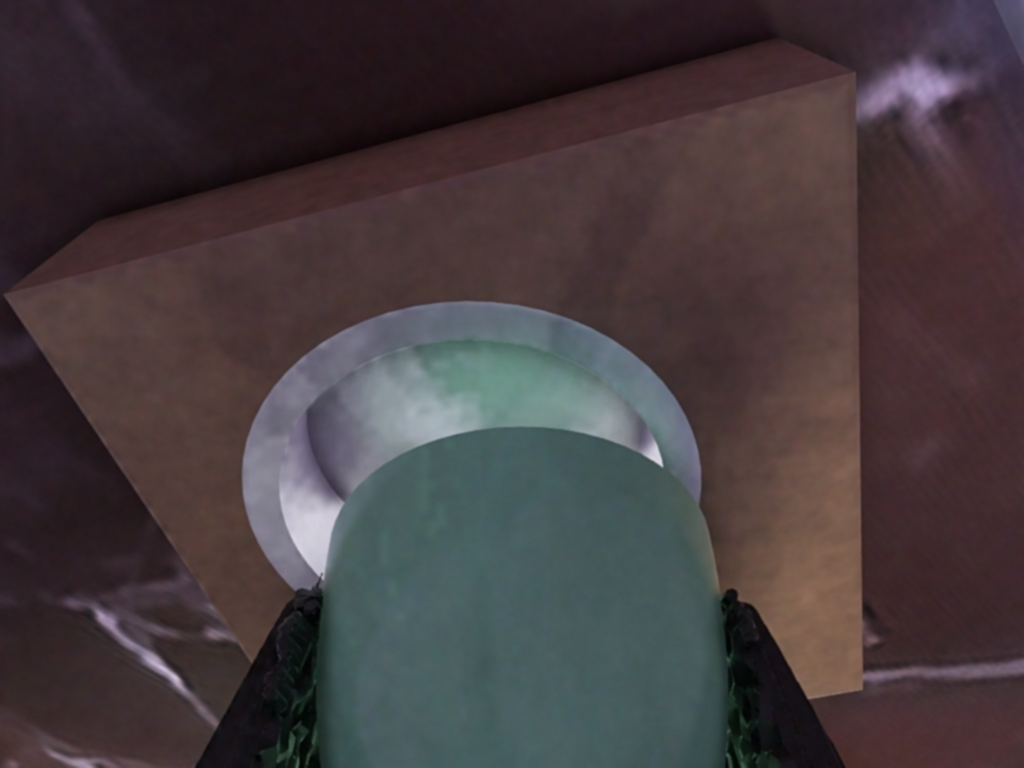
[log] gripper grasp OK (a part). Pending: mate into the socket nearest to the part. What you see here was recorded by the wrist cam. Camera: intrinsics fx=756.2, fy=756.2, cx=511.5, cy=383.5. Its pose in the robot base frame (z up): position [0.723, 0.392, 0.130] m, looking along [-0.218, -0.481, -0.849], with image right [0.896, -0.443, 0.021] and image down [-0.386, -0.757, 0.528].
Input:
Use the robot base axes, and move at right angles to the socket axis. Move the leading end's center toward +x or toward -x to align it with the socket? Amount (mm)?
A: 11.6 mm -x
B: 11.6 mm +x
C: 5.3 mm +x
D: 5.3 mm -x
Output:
D
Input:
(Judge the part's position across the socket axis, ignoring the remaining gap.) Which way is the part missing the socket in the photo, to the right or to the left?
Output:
It's missing it to the right.
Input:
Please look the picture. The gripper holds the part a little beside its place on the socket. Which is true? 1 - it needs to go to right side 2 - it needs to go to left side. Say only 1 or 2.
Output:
2
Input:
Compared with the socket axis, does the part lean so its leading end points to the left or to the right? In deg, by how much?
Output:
1.0° right
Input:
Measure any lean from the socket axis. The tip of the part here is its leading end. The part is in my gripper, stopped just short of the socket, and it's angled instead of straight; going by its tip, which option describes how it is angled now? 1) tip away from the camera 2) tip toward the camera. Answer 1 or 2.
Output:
2
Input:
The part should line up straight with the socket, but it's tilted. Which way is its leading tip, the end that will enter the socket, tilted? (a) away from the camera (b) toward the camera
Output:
b
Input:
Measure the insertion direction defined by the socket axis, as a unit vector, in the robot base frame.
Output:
[0.00, 0.00, -1.00]
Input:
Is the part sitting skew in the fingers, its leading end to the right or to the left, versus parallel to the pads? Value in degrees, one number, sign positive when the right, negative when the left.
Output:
-0.6
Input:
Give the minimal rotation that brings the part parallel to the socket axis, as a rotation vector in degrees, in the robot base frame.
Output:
[-5, 4, 0]
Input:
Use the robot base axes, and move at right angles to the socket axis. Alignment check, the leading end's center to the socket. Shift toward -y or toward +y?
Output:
+y
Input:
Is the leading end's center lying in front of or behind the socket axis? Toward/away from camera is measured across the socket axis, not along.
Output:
Behind
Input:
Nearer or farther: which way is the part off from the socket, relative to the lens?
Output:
Farther
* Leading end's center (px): [519, 567]
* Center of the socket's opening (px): [473, 506]
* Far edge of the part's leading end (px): [517, 672]
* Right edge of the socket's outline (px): [664, 505]
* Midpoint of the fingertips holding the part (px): [520, 608]
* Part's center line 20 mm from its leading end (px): [521, 682]
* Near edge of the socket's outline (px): [469, 338]
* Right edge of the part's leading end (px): [707, 568]
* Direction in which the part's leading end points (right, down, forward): [0.00, -0.61, 0.79]
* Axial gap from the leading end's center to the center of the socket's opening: 11.1 mm
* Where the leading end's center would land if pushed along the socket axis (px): [517, 521]
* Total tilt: 5.9°
